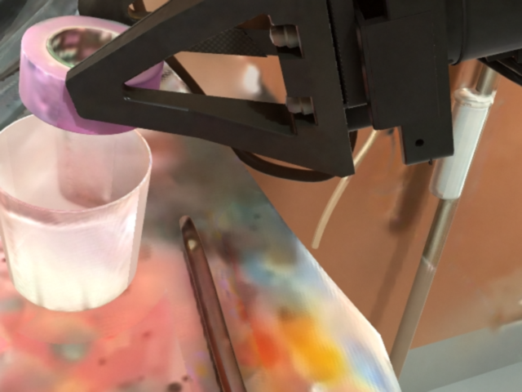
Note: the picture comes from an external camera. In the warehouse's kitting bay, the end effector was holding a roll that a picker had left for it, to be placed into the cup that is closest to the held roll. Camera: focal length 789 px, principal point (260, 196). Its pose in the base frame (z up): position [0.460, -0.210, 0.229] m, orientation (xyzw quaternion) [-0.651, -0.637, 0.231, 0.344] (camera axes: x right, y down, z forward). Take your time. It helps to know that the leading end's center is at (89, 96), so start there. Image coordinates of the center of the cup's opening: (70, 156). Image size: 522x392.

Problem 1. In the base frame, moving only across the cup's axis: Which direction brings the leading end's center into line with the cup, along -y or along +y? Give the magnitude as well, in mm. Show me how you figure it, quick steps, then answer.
Move right ≈ -6.2 mm, along [-0.10, 1.00, 0.00]
Move to the far side ≈ 2.3 mm, along [-1.00, -0.10, 0.00]
y: -6.2 × 1.0 + 2.3 × -0.1 = -6.4 mm
=> -y, 6.4 mm

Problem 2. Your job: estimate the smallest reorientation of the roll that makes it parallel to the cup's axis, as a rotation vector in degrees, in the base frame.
[6, 3, 0]

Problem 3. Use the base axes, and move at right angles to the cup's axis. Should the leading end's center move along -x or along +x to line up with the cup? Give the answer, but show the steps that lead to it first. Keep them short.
Move right ≈ -6.2 mm, along [-0.10, 1.00, 0.00]
Move to the far side ≈ 2.3 mm, along [-1.00, -0.10, 0.00]
x: -6.2 × -0.1 + 2.3 × -1.0 = -1.7 mm
=> -x

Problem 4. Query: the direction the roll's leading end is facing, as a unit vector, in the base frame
[0.05, -0.10, -0.99]

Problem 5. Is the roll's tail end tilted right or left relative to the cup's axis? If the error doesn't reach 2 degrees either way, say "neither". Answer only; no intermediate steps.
Right

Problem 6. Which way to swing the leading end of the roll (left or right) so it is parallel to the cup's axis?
Right

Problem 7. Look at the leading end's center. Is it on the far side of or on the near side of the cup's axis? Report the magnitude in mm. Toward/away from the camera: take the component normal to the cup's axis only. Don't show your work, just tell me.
Near side, 2.3 mm

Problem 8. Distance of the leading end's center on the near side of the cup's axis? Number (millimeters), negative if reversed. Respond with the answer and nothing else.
+2.3

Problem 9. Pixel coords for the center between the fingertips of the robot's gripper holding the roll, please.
(78, 54)

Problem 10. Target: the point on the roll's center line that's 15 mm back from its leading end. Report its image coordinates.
(93, 54)

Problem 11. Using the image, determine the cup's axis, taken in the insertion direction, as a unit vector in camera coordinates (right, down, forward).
[-0.14, 0.74, 0.66]

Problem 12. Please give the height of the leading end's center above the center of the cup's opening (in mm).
26.5 mm

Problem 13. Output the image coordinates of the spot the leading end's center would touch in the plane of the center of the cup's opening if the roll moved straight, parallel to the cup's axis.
(89, 160)
